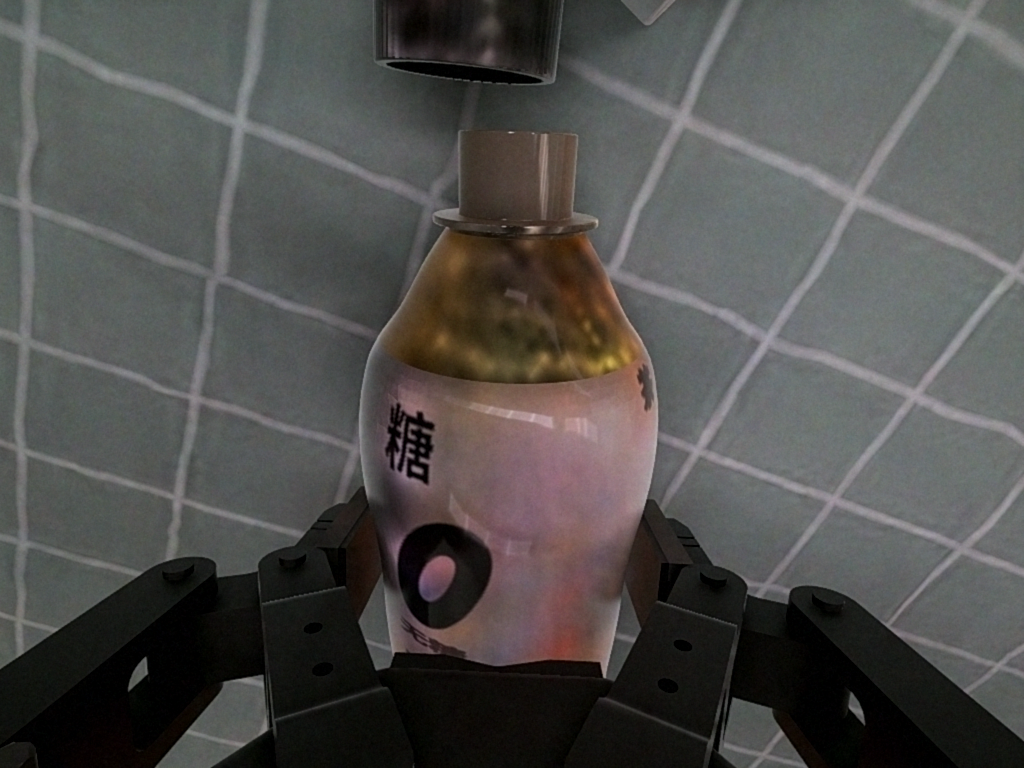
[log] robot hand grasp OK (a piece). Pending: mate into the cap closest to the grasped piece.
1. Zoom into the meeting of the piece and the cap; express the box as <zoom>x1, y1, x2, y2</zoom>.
<zoom>230, 0, 860, 630</zoom>
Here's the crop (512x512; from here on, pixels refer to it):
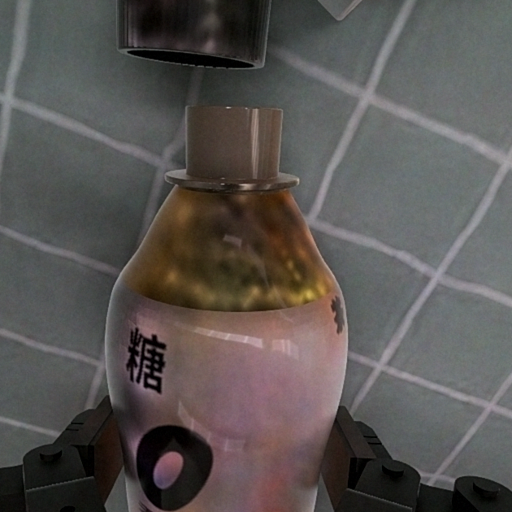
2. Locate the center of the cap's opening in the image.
x=191, y=59
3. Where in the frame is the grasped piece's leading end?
x=234, y=107
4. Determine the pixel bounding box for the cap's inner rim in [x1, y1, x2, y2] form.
[126, 49, 253, 67]
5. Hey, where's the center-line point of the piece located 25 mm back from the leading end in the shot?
x=231, y=218
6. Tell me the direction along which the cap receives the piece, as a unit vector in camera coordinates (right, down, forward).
[0.09, -0.91, -0.42]
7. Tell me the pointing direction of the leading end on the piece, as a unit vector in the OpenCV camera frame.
[0.03, -0.92, -0.39]
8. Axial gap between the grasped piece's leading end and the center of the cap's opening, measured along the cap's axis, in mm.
8.7 mm
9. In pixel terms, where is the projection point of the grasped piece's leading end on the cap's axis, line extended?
x=189, y=103
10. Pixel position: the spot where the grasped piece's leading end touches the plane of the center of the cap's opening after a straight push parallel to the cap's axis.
x=238, y=64
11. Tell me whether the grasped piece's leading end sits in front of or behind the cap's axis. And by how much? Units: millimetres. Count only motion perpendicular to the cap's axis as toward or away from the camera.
0.4 mm in front
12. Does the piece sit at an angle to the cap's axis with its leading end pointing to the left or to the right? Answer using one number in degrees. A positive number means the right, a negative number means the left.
-3.3
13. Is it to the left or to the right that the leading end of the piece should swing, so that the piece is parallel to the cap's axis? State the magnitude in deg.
3.3° right
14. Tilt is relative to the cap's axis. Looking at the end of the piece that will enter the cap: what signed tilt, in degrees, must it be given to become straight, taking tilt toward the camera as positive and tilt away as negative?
1.6°
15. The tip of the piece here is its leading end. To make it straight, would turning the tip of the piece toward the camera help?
Yes
